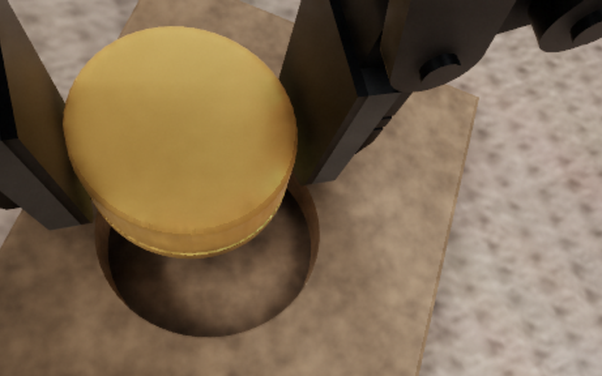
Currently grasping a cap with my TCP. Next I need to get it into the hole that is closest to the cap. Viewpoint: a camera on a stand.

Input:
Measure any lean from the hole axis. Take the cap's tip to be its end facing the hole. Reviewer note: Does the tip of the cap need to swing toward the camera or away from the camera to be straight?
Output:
The tip needs to swing 4° toward the camera.

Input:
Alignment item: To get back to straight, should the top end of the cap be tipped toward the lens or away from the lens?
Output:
The top end should be tipped 4° away from the lens.

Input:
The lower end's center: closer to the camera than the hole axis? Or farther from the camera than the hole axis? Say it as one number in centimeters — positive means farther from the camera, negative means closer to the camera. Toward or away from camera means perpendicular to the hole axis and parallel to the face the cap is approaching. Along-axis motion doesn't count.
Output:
1.3

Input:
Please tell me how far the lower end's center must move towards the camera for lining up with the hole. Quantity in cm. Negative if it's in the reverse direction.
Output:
1.3
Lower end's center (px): (191, 164)
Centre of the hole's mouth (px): (212, 227)
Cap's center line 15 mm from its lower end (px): (187, 130)
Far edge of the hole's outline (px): (201, 131)
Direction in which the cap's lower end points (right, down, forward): [-0.23, 0.21, 0.95]
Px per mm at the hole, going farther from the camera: 4.5
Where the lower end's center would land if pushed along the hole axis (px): (192, 172)
